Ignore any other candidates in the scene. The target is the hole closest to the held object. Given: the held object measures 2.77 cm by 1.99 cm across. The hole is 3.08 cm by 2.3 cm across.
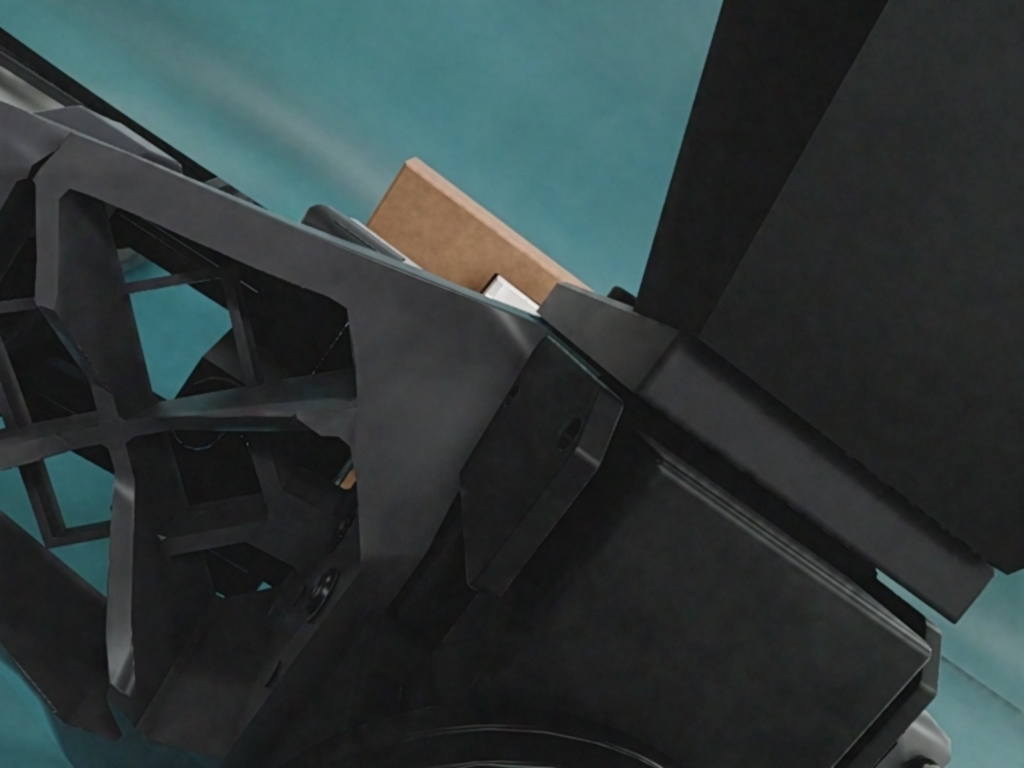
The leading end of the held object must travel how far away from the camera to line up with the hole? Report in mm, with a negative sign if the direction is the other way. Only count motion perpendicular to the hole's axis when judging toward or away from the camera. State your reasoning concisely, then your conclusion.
Leading end at [494, 331], hole at [494, 333]
Gap along the axis ≈ 6.0 mm
Pushed straight in, it lands at [496, 324]
Its miss has a component of 9.3 px toward the camera
Scale that way ≈ 3.14 px/mm
Offset = 9.3 / 3.14 = 3.0 mm
Final answer: 3.0
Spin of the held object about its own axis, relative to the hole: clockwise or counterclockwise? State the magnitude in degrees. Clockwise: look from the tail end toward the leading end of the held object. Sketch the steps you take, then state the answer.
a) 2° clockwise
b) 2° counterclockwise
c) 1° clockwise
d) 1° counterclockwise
Across its leading end, its midline runs from [467, 310] to [521, 351]
Matched to the hole, that would run from [466, 311] to [522, 350]
So it's rolled about 2° clockwise
Final answer: a
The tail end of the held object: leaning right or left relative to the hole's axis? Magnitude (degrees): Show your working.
Leading end at [494, 331]
10 mm back along its center line: [492, 342]
If it were straight, that would be at [492, 343]
The difference has a component of 0.4 px right
At about 3.62 px/mm, that's 0.4 / 3.62 = 0.1 mm
Its tail end leans asin(0.1 / 10) = 1° that way, so its leading end points left
Final answer: 1° right
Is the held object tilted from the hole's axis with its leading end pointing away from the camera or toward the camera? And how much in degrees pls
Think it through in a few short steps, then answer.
If it were straight, the held object would be seen about 20° from end-on
It's seen about 19° from end-on
Its tail end leans 20 - 19 = 1° toward the camera, so its leading end points away from the camera
Final answer: 1° away
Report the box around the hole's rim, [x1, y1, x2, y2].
[435, 271, 556, 391]
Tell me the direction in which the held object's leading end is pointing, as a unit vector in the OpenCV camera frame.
[0.03, -0.40, 0.92]
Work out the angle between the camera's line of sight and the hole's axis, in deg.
20
